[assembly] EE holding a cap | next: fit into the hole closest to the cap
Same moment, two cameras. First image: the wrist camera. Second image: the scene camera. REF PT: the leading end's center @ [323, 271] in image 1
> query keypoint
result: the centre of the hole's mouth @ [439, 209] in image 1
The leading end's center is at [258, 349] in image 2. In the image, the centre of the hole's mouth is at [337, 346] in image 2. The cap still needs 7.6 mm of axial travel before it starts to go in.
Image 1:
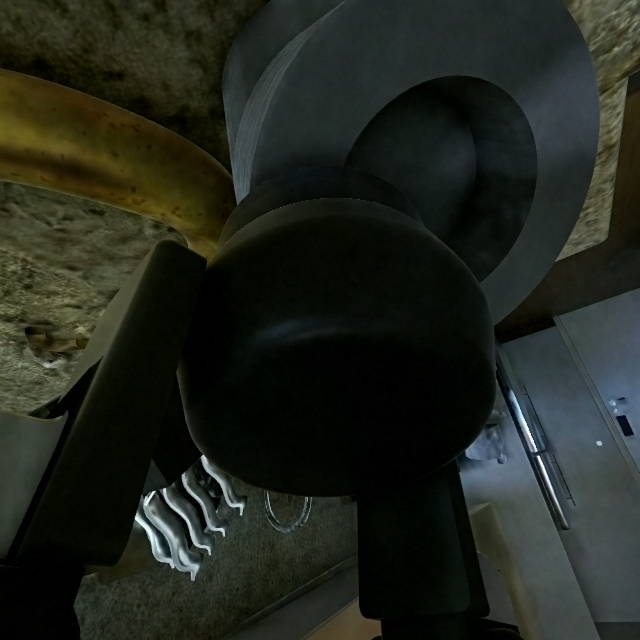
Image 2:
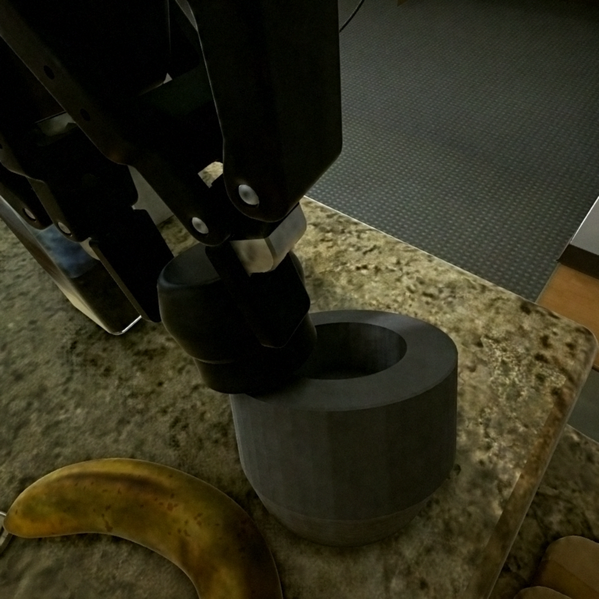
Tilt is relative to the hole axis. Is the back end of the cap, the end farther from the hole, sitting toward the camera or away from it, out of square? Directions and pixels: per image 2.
Toward the camera
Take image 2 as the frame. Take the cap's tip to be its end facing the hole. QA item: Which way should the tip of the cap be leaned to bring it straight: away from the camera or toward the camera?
The tip should be leaned 13° toward the camera.
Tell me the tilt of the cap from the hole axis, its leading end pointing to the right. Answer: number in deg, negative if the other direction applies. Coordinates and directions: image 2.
11
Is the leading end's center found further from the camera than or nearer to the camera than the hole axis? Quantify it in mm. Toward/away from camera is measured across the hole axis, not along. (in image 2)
11.6 mm nearer
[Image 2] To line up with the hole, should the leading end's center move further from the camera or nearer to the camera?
Further
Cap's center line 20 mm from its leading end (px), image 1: [330, 330]
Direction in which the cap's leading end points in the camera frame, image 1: [-0.06, -0.66, 0.75]
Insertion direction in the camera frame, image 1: [-0.27, -0.48, 0.84]
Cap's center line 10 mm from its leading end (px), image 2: [249, 329]
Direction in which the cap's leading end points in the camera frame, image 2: [0.28, 0.82, 0.49]
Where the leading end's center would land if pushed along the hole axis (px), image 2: [260, 367]
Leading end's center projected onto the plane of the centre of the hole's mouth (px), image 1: [314, 259]
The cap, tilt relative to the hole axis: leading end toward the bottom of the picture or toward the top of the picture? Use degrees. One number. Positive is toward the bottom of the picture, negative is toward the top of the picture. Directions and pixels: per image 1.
-12
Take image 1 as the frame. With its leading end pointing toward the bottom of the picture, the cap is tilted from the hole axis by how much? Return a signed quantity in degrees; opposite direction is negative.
-12
